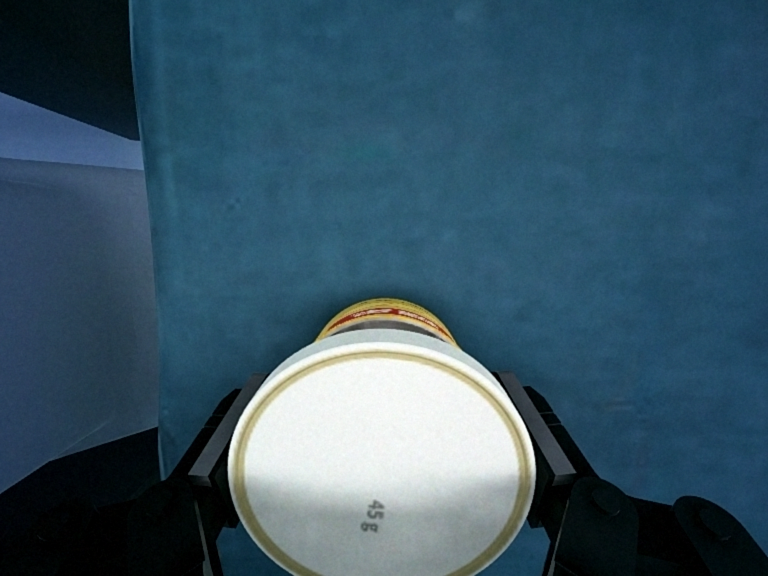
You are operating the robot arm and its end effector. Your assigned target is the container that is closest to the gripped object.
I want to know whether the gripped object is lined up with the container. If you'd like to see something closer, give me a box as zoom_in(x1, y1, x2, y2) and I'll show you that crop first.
zoom_in(140, 136, 580, 576)
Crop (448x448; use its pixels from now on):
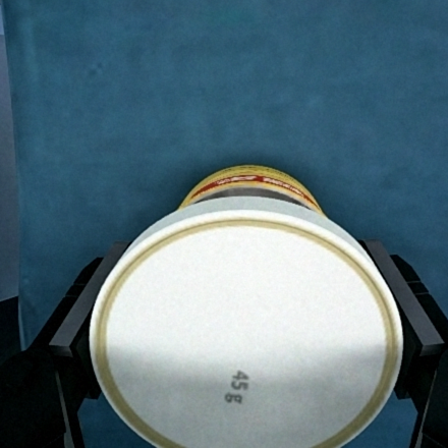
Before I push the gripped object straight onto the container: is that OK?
Not yet. Tilt the gripped object's back end 5 degrees towards the camera, pivoting on its leading end. Shift the gripped object 3.4 mm away from the camera. Then guide it straight on.
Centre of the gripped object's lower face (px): (245, 329)
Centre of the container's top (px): (248, 281)
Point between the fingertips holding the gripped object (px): (247, 251)
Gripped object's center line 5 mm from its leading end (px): (245, 344)
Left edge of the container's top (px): (146, 277)
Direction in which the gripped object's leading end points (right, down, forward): [0.02, -0.24, 0.97]
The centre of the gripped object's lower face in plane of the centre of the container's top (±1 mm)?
No
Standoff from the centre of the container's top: 30.7 mm
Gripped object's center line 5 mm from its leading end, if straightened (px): (245, 342)
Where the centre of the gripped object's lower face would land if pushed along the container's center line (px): (247, 272)
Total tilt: 5 degrees
